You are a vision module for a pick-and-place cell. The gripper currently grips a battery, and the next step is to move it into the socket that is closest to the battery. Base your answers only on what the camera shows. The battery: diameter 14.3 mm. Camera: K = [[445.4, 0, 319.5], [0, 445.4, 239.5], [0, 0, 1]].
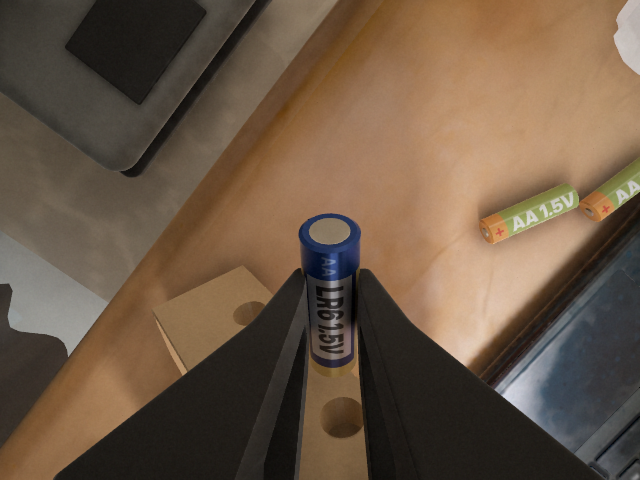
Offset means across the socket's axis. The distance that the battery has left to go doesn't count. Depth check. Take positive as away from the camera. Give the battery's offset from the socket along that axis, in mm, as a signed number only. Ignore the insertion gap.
+2.9
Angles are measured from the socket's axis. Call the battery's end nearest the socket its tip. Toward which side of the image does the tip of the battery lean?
Left
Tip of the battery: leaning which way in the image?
Left
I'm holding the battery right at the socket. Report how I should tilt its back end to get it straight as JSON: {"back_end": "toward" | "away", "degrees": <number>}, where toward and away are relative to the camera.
{"back_end": "away", "degrees": 7}
